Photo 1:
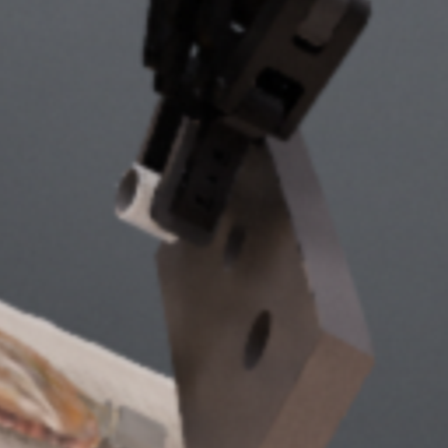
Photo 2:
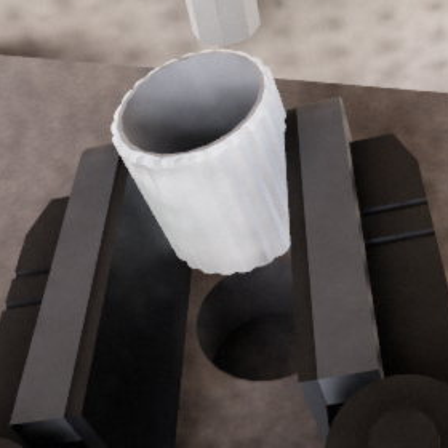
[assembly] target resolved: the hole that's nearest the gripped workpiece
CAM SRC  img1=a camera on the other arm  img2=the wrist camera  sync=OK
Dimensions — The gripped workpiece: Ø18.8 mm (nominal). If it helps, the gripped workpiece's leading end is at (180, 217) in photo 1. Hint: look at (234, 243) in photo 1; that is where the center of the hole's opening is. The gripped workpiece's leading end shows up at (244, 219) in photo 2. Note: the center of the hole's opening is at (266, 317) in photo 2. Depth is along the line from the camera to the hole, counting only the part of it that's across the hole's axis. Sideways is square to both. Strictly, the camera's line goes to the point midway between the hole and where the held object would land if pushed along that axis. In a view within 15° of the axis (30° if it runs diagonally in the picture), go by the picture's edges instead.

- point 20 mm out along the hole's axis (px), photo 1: (180, 216)
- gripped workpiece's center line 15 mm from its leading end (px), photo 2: (206, 135)
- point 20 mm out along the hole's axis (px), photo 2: (246, 219)
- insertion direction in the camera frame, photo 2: [0.12, 0.78, 0.62]
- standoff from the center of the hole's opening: 20 mm
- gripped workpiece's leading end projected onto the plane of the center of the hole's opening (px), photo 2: (264, 315)
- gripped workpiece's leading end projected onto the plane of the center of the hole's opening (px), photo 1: (234, 244)

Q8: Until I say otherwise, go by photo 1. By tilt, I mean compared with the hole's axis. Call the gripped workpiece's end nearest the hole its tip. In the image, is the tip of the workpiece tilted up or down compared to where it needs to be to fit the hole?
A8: down

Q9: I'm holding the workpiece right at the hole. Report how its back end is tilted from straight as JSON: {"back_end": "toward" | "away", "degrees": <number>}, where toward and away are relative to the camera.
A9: {"back_end": "toward", "degrees": 9}

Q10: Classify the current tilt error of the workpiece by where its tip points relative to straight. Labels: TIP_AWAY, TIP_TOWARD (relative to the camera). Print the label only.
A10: TIP_AWAY

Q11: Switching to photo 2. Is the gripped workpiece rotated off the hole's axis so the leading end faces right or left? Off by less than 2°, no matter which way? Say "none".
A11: right

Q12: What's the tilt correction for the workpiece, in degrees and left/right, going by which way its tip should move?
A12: 9° left
